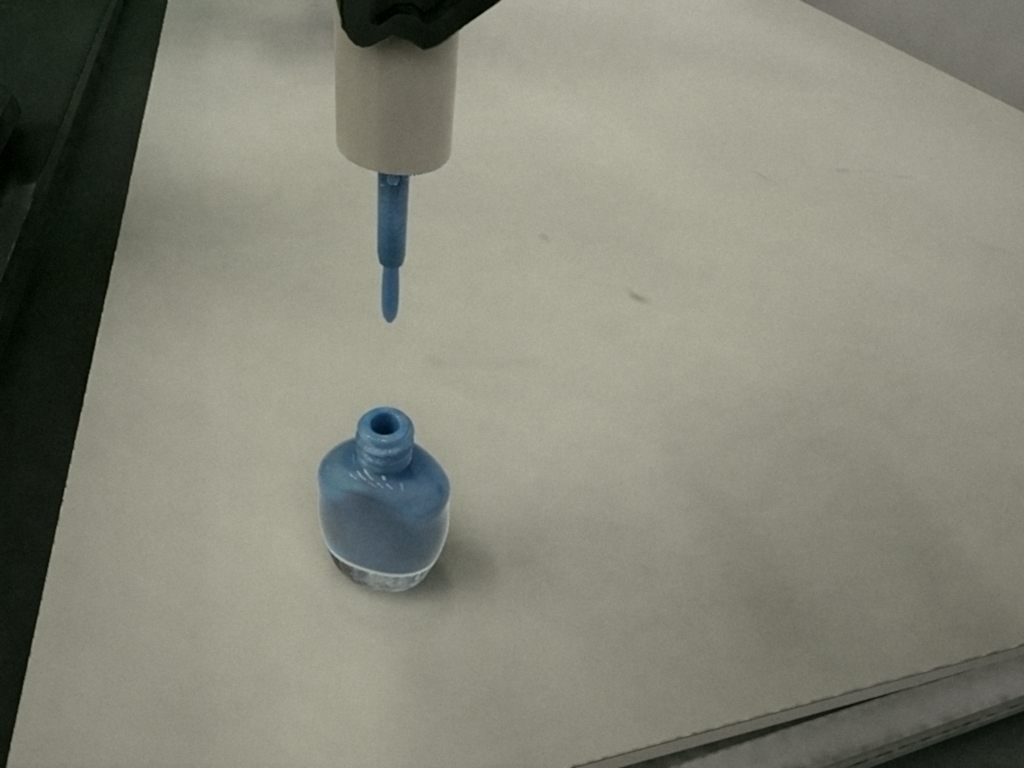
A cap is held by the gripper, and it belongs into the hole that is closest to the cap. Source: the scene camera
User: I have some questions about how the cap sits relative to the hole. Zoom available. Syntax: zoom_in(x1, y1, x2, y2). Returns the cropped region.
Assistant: zoom_in(250, 170, 590, 510)
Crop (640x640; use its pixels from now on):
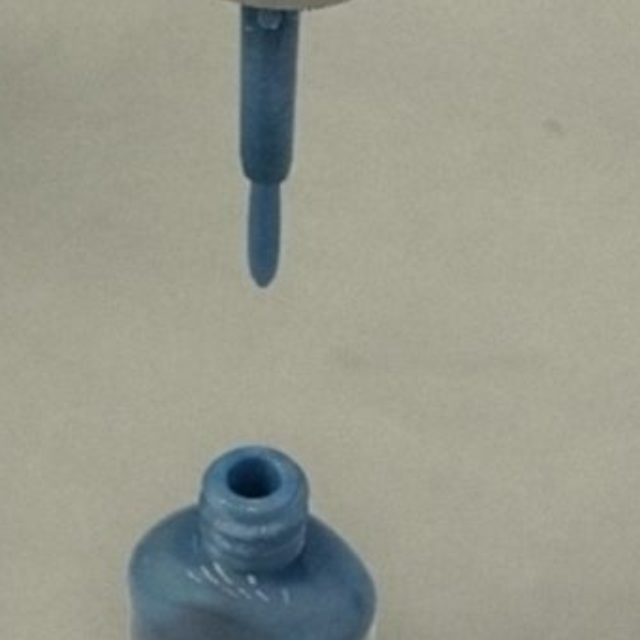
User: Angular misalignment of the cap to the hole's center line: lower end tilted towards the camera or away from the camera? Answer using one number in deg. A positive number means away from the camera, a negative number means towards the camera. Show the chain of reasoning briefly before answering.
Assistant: If it were straight, the cap would be seen about 52° from end-on
It's seen about 48° from end-on
Its rear end leans 52 - 48 = 4° towards the camera, so its lower end points away from the camera
So: 4
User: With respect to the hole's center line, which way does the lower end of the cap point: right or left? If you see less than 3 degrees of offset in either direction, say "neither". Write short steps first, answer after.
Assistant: Lower end at (262, 283)
20 mm back along its center line: (267, 110)
If it were straight, that would be at (266, 102)
The difference has a component of 1.8 px right
At about 11.75 px/mm, that's 1.8 / 11.75 = 0.2 mm
Its rear end leans asin(0.2 / 20) = 1° that way, so its lower end points left
So: neither
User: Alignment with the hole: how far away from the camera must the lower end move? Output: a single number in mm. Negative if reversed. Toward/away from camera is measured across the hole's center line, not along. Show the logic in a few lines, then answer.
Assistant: Lower end at (262, 283), hole at (254, 477)
Gap along the axis ≈ 29.7 mm
Pushed straight in, it lands at (259, 488)
Its miss has a component of 11.6 px towards the camera
Scale that way ≈ 6.43 px/mm
Offset = 11.6 / 6.43 = 1.8 mm
So: 1.8
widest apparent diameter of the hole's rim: 55 px
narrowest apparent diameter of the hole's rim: 39 px
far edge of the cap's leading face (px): (263, 273)
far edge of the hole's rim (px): (254, 457)
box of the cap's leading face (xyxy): [248, 274, 277, 292]
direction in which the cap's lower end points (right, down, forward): [-0.15, 0.68, 0.72]
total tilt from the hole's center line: 4 degrees
